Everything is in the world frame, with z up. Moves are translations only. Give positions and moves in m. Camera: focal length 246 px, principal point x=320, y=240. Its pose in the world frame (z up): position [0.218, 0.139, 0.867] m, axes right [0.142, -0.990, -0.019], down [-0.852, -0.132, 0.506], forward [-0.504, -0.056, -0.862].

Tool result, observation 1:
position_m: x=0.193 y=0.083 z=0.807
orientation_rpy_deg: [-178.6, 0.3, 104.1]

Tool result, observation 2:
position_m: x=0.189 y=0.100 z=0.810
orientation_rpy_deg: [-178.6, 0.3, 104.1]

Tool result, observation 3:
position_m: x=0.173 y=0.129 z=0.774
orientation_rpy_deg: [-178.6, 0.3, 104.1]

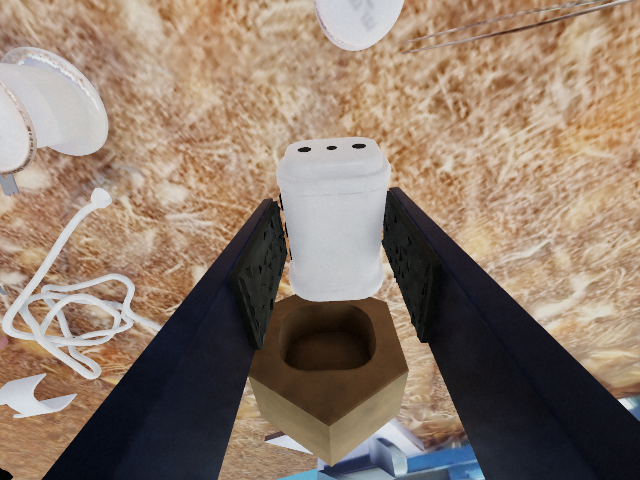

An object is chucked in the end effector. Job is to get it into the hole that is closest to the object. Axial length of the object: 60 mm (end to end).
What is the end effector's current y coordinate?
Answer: 0.129 m

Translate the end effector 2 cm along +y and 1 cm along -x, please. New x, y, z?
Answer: x=0.163 y=0.149 z=0.774

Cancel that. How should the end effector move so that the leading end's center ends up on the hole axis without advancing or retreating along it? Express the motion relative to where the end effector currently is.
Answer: x=-0.001 y=0.005 z=0.014

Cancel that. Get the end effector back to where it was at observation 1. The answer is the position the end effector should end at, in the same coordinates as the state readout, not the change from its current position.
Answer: x=0.193 y=0.083 z=0.807
